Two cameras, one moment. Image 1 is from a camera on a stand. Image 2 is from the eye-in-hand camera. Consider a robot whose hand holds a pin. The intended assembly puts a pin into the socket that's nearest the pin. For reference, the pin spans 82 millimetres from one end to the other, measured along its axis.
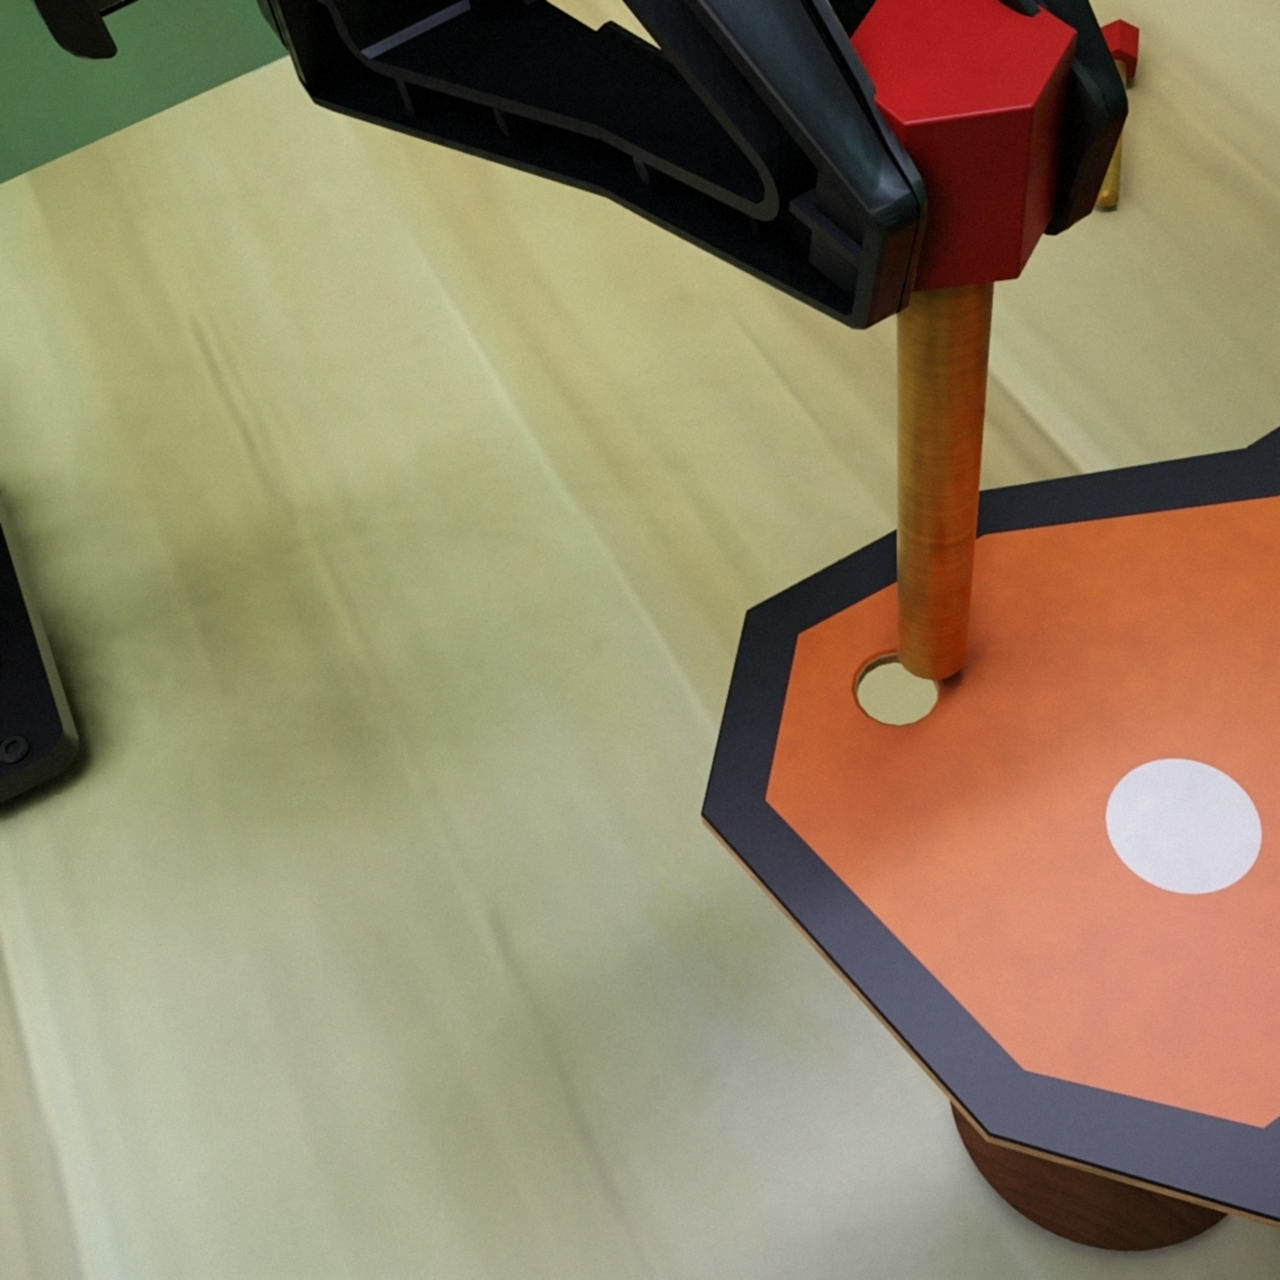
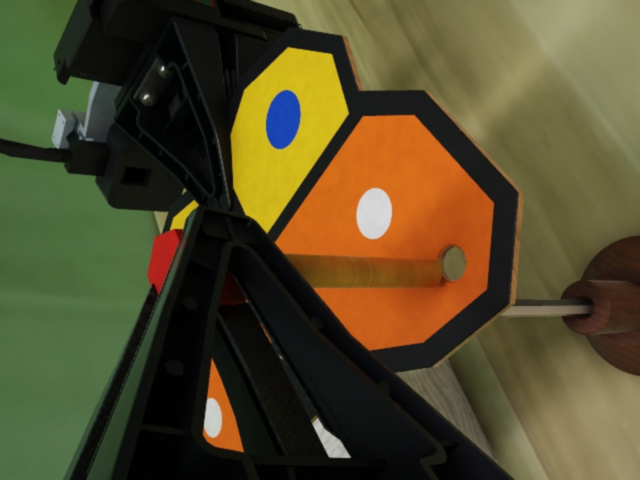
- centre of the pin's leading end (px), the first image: (931,657)
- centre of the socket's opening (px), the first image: (897,686)
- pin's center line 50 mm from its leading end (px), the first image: (942,361)
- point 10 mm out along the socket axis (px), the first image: (898,642)
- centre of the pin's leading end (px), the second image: (434,273)
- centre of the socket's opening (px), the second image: (451,263)
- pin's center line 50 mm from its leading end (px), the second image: (291,271)
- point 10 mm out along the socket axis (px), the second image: (426,262)
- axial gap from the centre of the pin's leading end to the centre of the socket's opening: 0.2 cm
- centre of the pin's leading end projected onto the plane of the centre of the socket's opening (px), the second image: (440,273)
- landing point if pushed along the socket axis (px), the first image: (931,667)

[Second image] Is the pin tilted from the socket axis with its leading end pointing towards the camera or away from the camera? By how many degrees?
away, 0.4°

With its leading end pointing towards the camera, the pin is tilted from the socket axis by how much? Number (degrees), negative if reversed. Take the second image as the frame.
-0.4

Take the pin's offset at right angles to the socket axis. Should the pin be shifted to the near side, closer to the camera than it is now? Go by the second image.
Yes
